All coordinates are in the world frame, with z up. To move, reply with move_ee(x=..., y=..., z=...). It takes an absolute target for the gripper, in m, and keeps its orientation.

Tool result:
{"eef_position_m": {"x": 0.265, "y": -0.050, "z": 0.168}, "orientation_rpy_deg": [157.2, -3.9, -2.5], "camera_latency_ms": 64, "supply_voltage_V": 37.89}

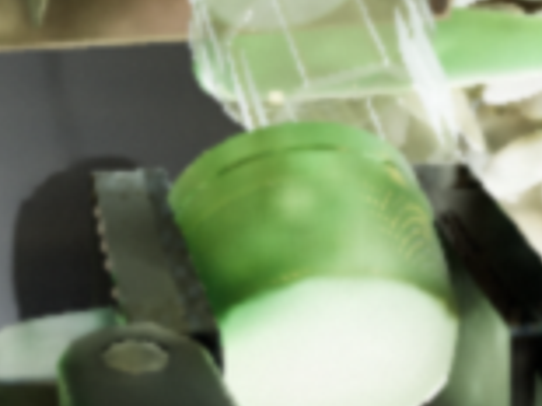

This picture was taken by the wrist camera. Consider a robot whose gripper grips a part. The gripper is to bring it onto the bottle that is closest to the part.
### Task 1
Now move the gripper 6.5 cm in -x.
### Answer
move_ee(x=0.200, y=-0.050, z=0.168)
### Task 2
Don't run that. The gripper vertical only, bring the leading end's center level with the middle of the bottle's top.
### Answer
move_ee(x=0.265, y=-0.050, z=0.161)
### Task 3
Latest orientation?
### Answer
[157.2, -3.9, -2.5]
